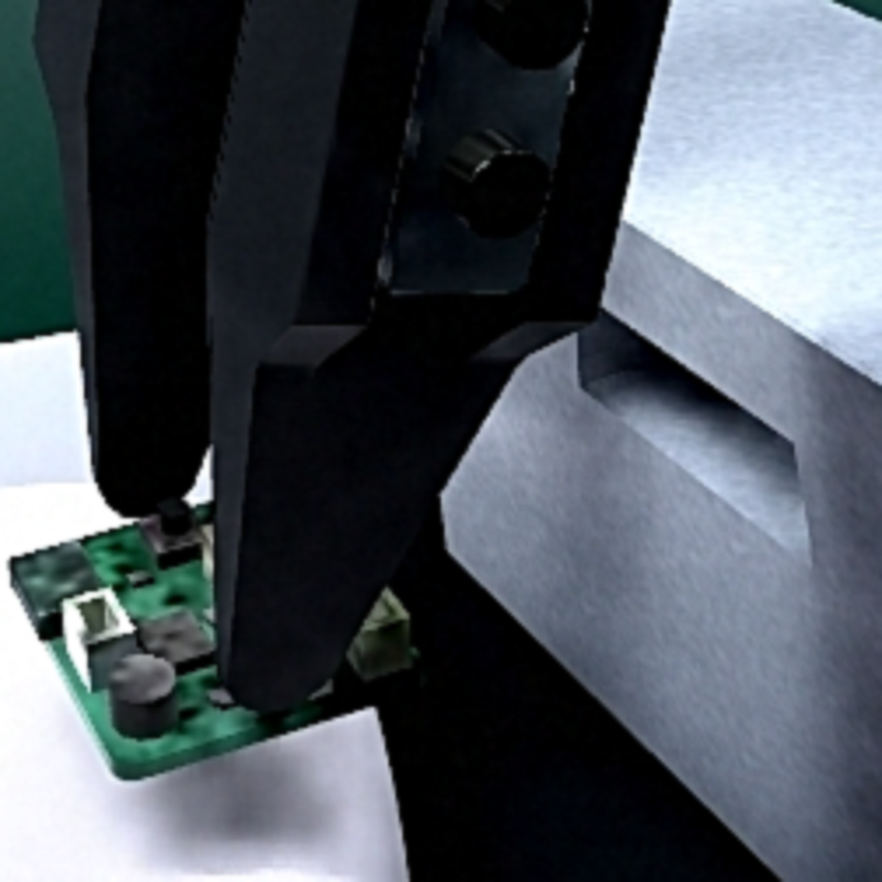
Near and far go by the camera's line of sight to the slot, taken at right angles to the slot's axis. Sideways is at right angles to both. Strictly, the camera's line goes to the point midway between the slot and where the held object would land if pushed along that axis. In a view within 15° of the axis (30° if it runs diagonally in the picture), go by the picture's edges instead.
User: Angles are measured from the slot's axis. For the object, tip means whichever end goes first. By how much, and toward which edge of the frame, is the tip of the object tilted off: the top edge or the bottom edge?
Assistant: 5° toward the bottom edge
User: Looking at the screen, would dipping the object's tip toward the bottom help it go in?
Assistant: No
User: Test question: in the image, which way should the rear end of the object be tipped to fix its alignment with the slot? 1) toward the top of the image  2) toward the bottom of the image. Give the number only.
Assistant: 2
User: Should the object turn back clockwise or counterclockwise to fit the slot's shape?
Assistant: counterclockwise
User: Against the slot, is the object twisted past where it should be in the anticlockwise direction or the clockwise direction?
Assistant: clockwise
